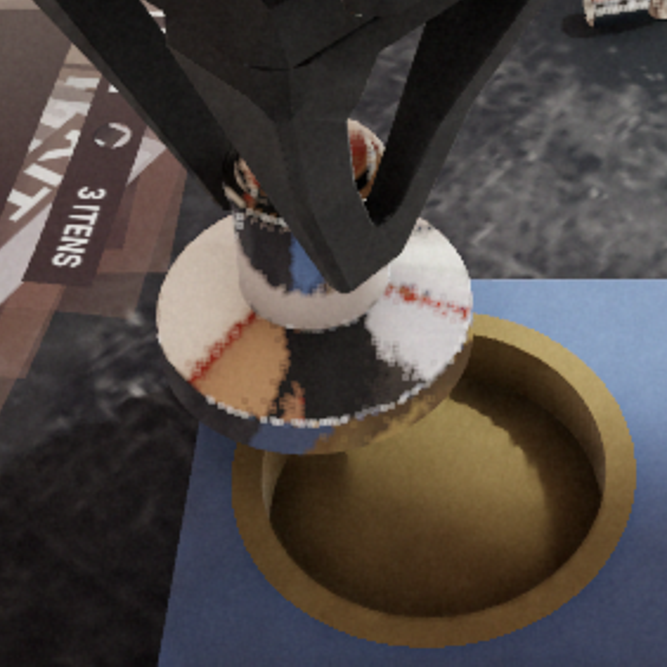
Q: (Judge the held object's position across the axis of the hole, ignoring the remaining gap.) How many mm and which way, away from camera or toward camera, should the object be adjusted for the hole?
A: 19.1 mm toward the camera.
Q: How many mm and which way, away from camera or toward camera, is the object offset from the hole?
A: 19.1 mm away from the camera.
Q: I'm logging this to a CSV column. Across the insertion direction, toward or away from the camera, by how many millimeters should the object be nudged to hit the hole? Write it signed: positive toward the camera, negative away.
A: 19.1
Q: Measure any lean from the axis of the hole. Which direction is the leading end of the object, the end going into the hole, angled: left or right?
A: left
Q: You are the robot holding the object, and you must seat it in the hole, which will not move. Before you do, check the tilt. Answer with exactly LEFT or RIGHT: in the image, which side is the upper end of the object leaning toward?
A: RIGHT
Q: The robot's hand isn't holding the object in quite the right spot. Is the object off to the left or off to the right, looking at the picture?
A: It's off to the left.
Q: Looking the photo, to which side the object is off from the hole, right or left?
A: Left
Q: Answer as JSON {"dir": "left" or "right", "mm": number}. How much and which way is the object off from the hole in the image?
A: {"dir": "left", "mm": 19.0}
